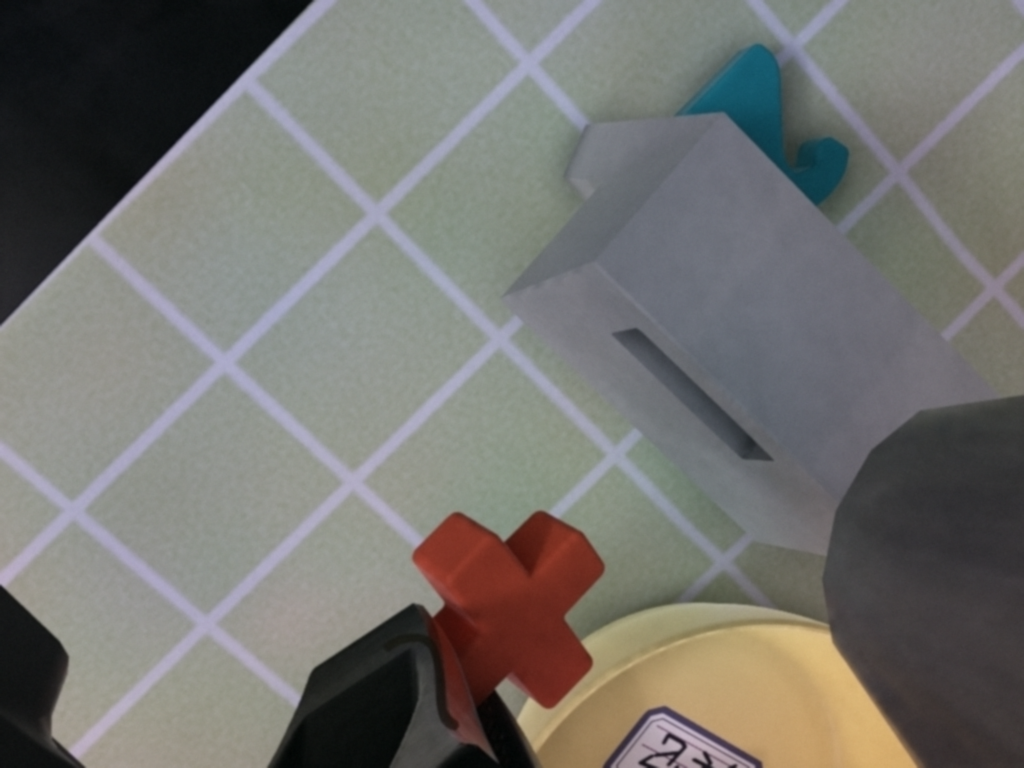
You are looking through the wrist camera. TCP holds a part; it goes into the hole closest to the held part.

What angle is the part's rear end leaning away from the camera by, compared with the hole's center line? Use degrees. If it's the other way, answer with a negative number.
-4.3
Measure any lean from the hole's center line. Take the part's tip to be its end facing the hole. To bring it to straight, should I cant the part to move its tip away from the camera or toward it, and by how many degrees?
Tip toward the camera, 4.3°
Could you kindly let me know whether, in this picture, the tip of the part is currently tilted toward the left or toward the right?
The tip is tilted toward the right.
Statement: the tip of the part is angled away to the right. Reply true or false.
true
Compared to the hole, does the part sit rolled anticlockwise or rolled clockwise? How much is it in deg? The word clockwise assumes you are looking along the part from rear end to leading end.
clockwise, 21.6°
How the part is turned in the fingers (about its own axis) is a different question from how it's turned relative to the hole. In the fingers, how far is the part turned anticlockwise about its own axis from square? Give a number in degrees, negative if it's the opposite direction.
-7.9
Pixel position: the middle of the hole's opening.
(691, 396)
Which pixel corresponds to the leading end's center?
(574, 536)
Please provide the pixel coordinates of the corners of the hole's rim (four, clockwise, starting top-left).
(609, 333), (637, 327), (776, 461), (741, 459)
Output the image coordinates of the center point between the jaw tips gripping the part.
(413, 683)
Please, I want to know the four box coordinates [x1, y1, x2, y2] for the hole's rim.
[609, 327, 776, 461]
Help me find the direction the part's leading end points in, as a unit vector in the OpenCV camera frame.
[0.69, -0.67, 0.26]
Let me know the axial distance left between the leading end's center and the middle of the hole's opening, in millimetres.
29.7 mm
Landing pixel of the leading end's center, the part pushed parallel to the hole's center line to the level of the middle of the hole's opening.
(690, 395)
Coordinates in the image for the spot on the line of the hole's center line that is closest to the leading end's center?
(576, 537)
